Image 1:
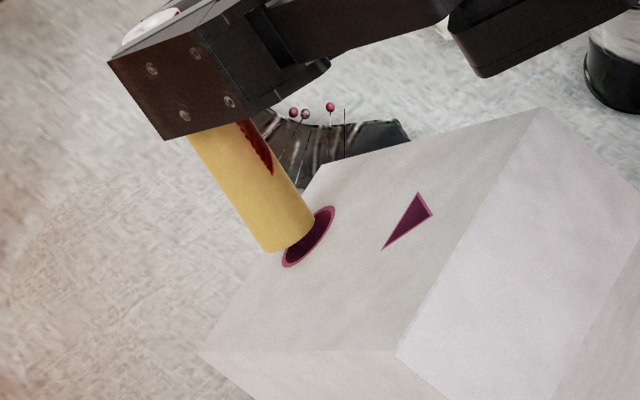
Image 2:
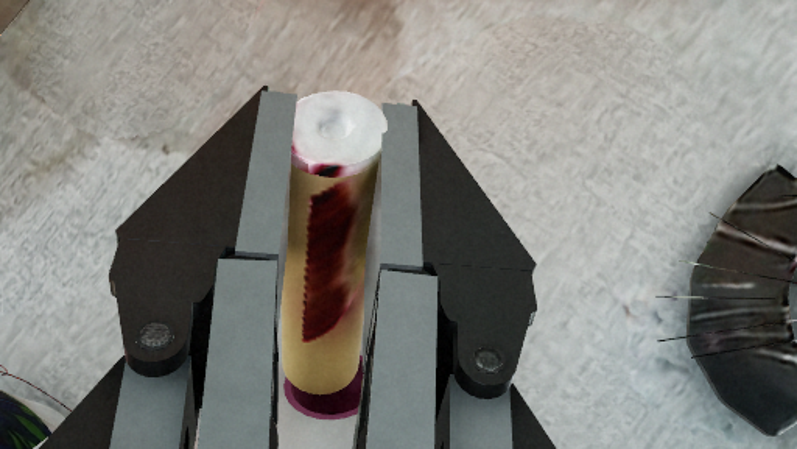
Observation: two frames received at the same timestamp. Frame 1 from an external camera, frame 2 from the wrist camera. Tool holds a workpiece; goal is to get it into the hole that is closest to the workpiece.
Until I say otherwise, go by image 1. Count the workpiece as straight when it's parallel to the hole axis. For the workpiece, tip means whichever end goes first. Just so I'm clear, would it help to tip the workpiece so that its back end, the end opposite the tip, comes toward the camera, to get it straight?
No
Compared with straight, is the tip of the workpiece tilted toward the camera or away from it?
The tip is tilted 5° away from the camera.
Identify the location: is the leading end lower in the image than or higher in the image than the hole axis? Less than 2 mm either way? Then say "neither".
Lower
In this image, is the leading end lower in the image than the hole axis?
Yes
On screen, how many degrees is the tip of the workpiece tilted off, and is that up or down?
16°, down
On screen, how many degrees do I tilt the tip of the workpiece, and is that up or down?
16°, up
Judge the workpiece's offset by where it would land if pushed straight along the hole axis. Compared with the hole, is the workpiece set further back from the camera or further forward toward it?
Further forward
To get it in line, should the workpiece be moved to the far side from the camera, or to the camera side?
To the far side from the camera, 1.2 mm.
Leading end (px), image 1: (289, 233)
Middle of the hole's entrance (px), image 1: (308, 236)
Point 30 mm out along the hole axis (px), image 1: (228, 170)
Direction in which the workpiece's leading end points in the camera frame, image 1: [0.51, 0.78, 0.37]
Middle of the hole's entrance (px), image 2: (333, 383)
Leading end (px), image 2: (320, 361)
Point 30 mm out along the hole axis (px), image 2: (328, 276)
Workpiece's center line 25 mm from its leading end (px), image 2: (324, 294)
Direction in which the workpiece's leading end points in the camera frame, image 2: [-0.10, 0.66, 0.75]
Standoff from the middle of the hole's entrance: 5.2 mm
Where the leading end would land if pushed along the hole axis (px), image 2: (321, 378)
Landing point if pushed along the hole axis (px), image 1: (302, 245)
